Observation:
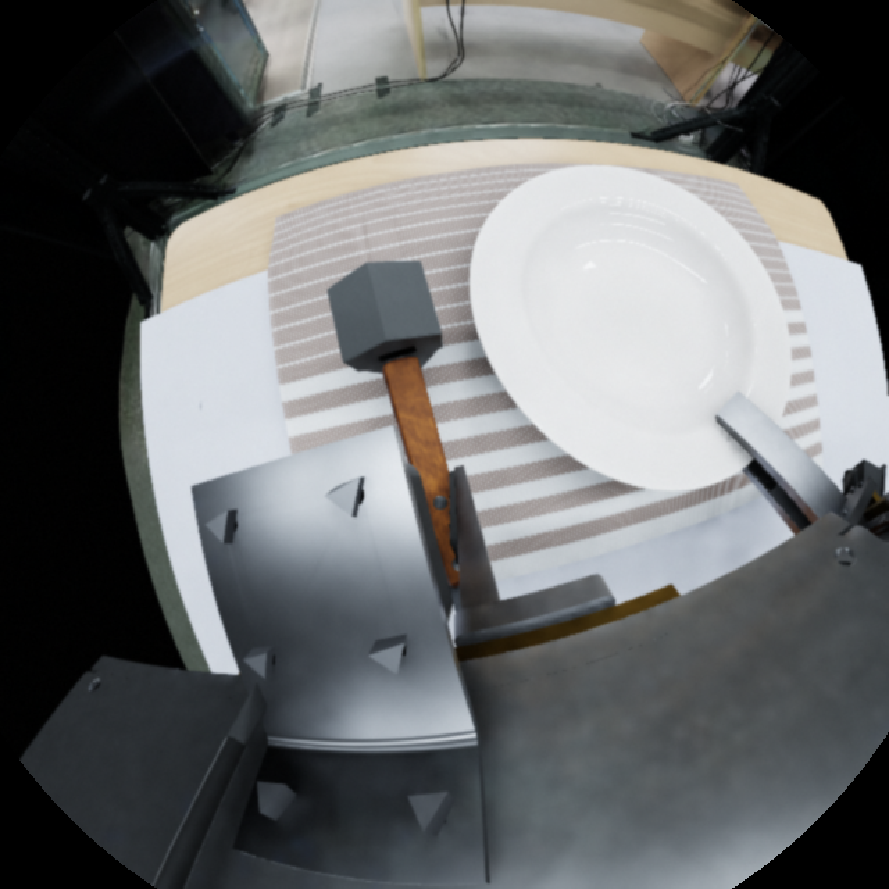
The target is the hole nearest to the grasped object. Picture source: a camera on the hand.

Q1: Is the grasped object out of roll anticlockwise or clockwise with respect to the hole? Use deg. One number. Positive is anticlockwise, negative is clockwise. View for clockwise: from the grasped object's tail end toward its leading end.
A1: -8
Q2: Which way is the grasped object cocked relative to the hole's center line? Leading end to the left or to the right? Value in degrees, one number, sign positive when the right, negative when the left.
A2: -1
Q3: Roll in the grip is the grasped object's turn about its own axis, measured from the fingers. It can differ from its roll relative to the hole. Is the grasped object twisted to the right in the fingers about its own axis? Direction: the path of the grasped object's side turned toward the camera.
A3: Yes
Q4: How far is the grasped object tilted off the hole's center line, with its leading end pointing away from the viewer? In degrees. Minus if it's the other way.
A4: 1
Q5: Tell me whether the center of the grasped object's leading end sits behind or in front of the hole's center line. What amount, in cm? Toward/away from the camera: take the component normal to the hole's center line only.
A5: Can't tell exactly from this view: probably between 0.3 cm in front and 0.7 cm behind. A closer look or another angle would help.
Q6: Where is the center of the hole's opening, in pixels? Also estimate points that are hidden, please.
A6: (396, 354)
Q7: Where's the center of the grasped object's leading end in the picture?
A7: (398, 361)
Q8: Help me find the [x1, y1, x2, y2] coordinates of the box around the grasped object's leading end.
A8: [381, 354, 415, 368]
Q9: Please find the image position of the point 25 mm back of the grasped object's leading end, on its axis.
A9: (414, 418)
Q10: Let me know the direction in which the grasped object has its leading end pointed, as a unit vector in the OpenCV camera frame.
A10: [-0.28, -0.96, -0.01]
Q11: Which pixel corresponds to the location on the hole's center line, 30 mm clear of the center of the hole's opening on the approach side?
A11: (414, 423)
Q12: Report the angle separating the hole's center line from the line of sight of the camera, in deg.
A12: 76°
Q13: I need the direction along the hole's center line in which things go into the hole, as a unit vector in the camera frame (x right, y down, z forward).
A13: [-0.26, -0.96, -0.03]
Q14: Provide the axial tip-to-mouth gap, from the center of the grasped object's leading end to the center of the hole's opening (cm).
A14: 0.3 cm
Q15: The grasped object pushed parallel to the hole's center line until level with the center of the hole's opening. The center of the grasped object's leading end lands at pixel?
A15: (396, 355)
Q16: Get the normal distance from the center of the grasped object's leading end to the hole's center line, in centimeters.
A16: 0.2 cm
